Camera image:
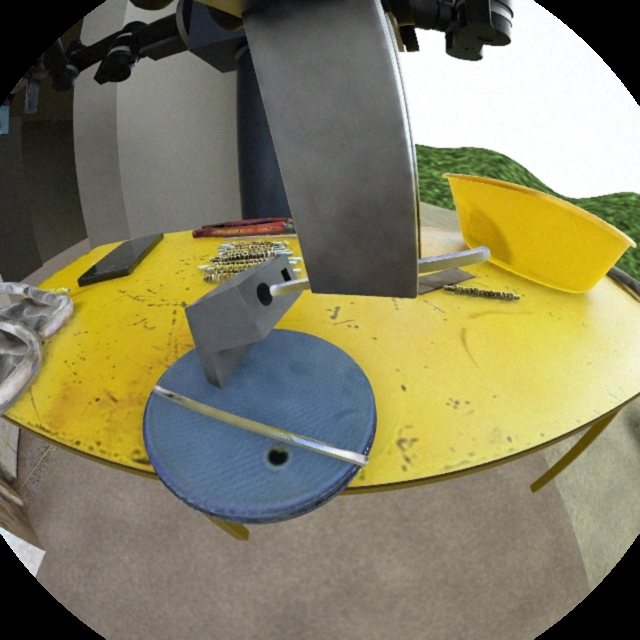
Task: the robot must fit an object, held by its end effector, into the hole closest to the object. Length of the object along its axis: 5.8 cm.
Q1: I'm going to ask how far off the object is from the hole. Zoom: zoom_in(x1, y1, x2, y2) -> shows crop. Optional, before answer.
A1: zoom_in(210, 230, 320, 340)
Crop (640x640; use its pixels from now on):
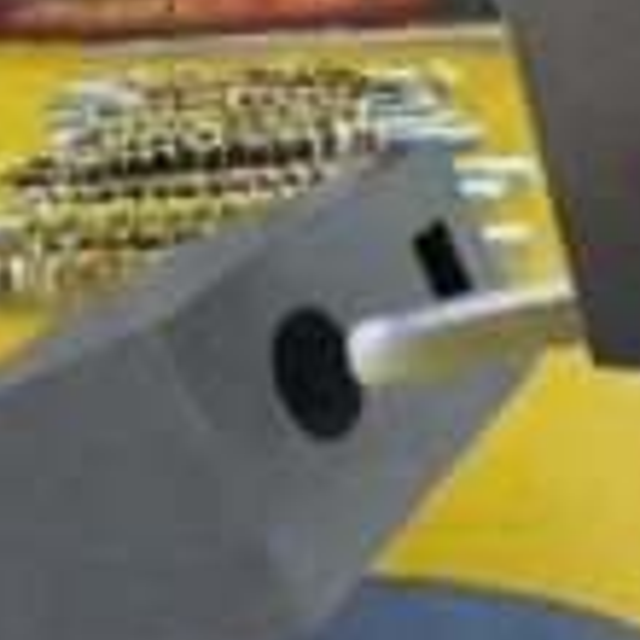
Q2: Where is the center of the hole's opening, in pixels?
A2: [319, 373]
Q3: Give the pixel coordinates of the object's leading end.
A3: [359, 357]
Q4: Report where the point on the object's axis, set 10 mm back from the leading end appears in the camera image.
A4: [530, 323]
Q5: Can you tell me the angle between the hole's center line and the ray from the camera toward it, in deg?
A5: 56
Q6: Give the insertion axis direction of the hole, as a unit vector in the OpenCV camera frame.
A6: [-0.89, 0.23, 0.40]
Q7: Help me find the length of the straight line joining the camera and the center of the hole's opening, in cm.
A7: 8.1 cm
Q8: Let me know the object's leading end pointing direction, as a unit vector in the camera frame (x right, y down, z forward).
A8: [-0.88, 0.10, 0.46]
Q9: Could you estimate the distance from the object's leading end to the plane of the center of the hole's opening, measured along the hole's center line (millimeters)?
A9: 4.4
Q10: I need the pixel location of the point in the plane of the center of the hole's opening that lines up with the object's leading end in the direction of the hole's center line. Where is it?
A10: [290, 382]
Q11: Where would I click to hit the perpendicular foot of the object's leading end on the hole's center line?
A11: [387, 349]
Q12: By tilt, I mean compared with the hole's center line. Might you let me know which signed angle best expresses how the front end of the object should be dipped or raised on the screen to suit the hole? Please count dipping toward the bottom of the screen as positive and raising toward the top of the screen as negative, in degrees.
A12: +6°
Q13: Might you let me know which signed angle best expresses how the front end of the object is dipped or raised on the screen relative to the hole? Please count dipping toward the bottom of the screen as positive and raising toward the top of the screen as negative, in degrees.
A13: -6°
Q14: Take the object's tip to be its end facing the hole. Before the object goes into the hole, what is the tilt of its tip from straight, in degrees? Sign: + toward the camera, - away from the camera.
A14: -5°
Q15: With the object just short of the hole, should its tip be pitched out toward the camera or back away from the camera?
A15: Out toward the camera
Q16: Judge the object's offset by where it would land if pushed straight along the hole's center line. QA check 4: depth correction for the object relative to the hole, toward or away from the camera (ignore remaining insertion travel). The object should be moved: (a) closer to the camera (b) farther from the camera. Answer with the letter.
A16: b
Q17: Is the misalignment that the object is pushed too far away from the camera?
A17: No
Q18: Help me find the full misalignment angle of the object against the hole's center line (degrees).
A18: 8
